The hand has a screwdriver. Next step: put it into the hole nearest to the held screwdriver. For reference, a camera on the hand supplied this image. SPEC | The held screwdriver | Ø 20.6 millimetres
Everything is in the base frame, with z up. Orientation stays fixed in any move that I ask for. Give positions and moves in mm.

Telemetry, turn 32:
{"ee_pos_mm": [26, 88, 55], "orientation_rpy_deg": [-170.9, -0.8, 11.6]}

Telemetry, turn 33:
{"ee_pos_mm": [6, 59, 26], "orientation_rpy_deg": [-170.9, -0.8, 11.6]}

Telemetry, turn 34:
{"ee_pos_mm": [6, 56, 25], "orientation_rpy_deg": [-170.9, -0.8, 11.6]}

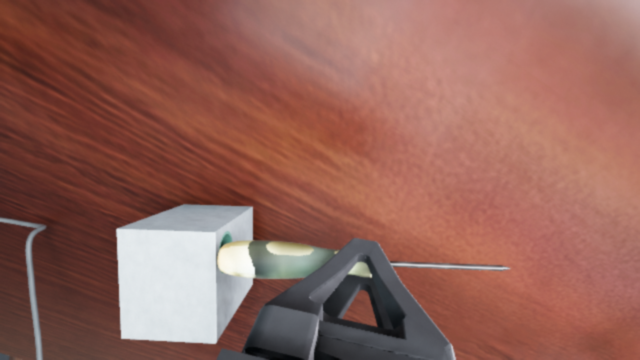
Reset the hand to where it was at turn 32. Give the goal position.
[26, 88, 55]
